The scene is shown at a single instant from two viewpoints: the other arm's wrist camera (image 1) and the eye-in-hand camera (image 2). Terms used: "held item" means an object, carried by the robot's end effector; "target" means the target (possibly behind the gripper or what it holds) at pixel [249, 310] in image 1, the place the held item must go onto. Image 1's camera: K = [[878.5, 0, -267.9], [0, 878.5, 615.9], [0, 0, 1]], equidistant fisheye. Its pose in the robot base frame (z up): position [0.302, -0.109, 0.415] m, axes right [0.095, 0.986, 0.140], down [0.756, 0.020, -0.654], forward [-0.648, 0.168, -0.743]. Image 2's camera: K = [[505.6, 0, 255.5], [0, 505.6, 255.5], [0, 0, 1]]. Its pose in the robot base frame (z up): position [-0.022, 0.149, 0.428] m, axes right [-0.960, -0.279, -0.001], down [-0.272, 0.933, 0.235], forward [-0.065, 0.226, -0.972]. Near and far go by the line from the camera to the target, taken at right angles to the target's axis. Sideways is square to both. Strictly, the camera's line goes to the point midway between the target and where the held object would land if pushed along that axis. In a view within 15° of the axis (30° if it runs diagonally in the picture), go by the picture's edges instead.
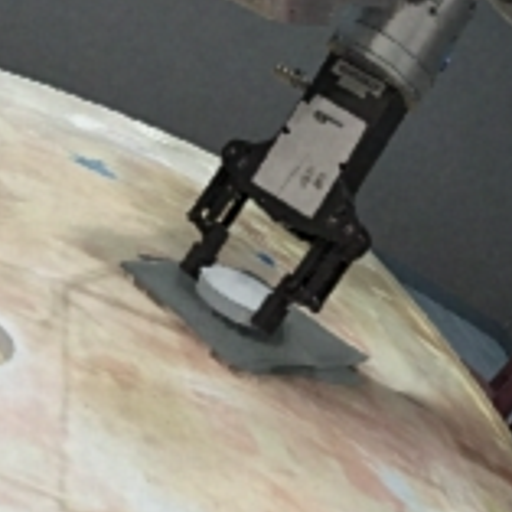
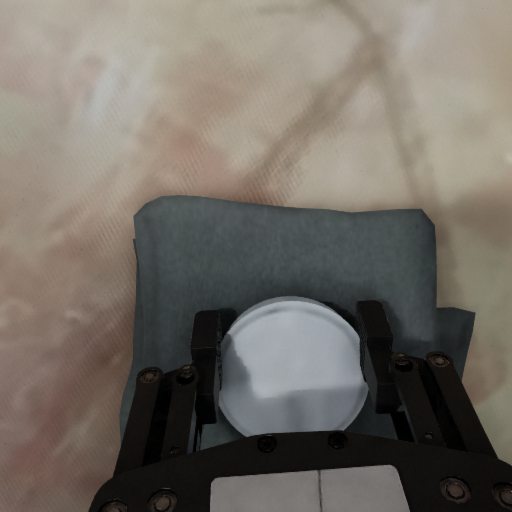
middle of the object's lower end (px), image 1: (237, 304)
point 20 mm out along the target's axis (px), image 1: (263, 280)
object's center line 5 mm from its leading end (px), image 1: (240, 297)
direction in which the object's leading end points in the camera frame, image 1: [-0.08, 0.64, 0.76]
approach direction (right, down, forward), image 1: [-0.14, 0.65, 0.74]
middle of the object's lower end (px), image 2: (289, 365)
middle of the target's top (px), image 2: (292, 404)
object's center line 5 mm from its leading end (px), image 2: (290, 371)
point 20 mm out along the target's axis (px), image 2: (296, 436)
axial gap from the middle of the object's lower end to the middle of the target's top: 4 mm
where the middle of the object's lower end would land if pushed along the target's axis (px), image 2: (288, 360)
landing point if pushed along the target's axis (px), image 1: (234, 311)

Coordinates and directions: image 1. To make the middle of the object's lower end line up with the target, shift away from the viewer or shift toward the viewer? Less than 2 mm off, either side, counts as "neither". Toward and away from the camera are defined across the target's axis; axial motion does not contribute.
away

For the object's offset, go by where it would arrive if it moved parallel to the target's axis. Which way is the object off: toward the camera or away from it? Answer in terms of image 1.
Toward the camera, 16 mm.

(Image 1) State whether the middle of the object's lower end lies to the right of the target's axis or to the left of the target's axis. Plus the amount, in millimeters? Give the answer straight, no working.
7 mm left

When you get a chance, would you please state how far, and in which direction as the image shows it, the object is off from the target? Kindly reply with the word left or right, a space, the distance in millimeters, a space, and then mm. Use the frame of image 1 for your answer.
left 7 mm

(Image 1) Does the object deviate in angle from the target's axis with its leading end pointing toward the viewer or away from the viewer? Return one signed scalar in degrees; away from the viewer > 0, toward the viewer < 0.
3.0

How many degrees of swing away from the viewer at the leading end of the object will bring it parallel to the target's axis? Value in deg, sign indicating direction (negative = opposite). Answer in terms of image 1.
-3.0
